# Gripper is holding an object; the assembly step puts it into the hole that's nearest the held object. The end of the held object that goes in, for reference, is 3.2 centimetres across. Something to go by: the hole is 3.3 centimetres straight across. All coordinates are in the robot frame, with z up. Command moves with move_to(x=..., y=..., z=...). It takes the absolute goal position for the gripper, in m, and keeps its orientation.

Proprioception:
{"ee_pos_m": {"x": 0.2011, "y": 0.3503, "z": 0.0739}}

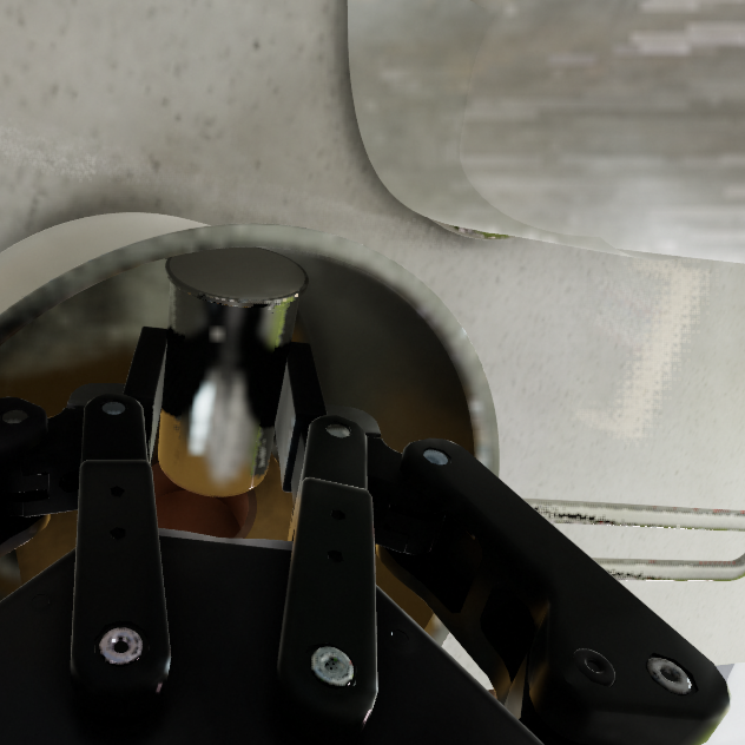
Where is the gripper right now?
{"x": 0.2011, "y": 0.3503, "z": 0.0739}
